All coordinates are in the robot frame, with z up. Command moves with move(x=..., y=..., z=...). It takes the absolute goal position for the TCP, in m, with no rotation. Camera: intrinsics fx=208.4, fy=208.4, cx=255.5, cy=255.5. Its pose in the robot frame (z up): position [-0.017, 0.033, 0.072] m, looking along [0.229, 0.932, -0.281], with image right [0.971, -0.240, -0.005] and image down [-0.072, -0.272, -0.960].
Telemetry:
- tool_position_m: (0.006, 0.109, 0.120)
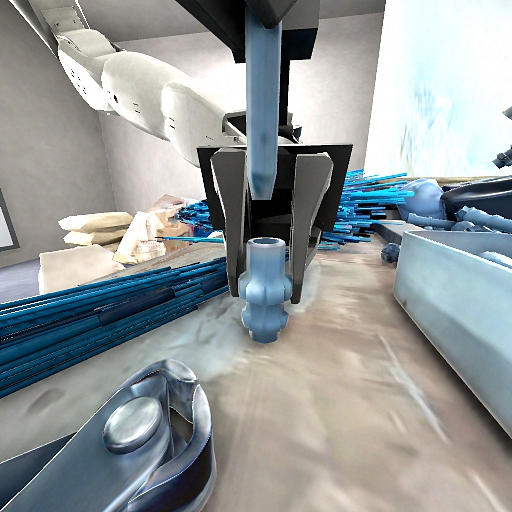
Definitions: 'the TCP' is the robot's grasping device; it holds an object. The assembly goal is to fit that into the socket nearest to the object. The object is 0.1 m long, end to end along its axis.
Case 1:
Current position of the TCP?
(0.006, 0.109, 0.120)
